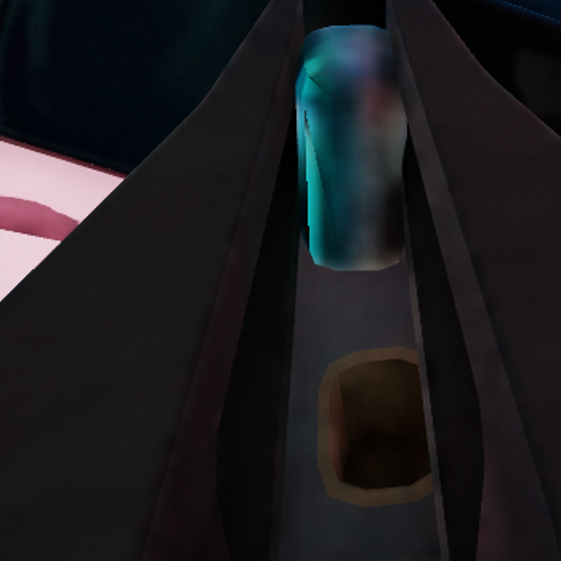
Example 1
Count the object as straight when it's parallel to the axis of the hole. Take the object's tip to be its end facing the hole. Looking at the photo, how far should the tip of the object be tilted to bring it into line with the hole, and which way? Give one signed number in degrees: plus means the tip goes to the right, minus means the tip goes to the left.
6.4°
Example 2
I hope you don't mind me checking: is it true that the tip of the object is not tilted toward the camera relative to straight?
No
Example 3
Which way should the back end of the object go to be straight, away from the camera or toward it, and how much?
Toward the camera, 6.8 degrees.
